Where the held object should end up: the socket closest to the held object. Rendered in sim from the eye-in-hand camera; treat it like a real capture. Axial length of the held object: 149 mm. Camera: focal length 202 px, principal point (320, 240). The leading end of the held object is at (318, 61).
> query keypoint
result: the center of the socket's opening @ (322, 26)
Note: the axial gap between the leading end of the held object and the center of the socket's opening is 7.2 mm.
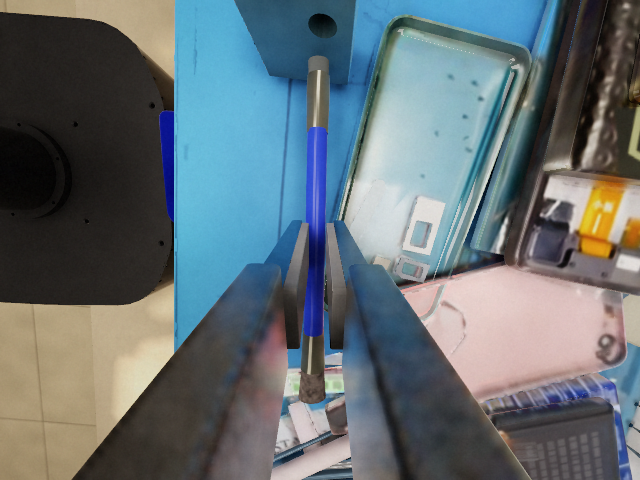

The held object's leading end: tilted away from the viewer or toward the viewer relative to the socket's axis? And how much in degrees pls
3° away

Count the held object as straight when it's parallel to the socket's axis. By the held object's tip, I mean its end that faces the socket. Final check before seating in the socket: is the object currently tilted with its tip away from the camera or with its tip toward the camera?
It is tilted with its tip 3° away from the camera.
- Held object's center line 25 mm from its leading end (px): (317, 126)
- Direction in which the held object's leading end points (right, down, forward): [0.02, -0.99, -0.10]
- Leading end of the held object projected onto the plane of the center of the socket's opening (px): (321, 41)

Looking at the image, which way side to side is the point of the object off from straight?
Left

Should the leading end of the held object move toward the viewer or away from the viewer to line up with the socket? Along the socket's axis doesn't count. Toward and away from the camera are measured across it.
Toward

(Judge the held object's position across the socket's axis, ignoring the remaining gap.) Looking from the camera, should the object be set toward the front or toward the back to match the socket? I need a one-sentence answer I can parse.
It should be set toward the front.
